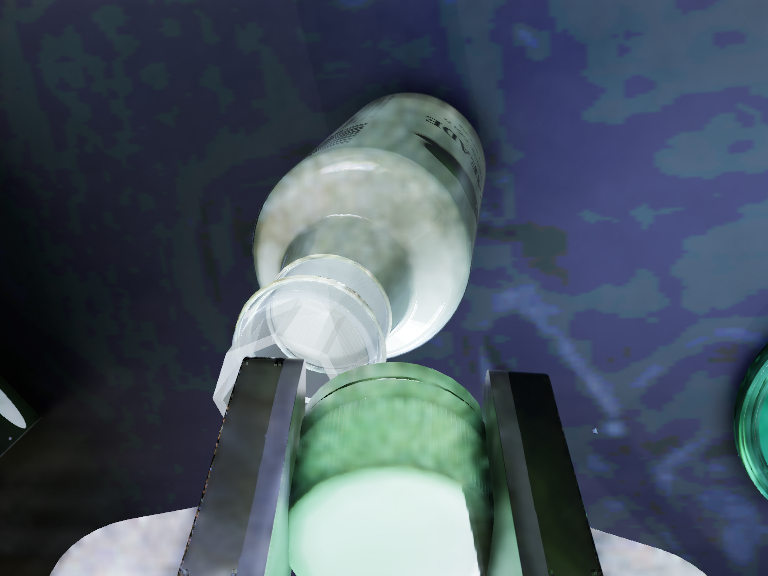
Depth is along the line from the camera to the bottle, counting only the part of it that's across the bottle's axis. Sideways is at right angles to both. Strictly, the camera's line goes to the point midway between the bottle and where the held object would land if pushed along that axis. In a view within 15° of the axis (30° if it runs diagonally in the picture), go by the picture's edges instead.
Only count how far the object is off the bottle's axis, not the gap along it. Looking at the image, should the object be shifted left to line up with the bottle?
Yes
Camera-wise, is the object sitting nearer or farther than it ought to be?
nearer
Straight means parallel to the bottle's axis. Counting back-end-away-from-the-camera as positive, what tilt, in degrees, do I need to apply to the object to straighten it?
-6 degrees
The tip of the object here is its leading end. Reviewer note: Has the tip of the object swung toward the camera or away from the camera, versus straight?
The tip has swung 6° toward the camera.
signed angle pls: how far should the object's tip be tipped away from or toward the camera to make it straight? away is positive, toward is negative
+6°
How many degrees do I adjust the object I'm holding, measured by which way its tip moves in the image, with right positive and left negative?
9°
